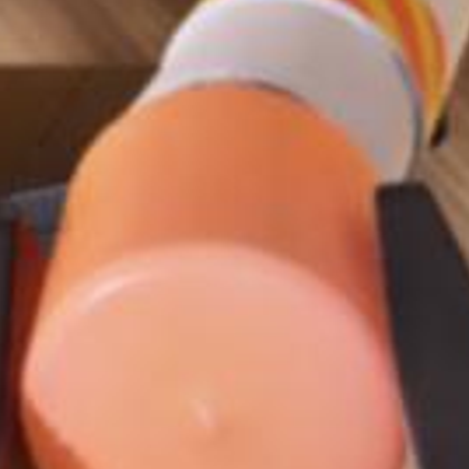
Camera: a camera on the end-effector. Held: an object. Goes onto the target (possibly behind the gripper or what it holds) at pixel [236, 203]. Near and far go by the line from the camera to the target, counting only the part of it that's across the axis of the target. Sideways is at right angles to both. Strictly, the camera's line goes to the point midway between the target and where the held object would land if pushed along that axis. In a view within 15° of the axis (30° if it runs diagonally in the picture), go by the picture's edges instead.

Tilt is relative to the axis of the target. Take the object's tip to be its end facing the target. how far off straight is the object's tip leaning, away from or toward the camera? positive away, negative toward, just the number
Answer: +7°
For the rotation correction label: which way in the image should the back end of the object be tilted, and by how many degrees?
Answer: Left, 13°
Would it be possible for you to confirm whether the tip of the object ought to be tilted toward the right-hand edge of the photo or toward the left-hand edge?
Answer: It ought to be tilted toward the right-hand edge.
